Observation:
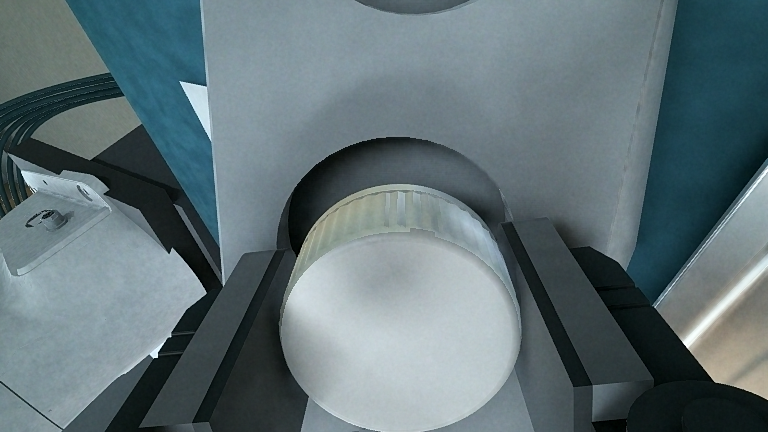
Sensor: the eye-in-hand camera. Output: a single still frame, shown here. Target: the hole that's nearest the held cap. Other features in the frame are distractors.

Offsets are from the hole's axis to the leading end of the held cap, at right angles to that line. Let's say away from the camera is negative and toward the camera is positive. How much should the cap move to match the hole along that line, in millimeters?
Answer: +3.3 mm
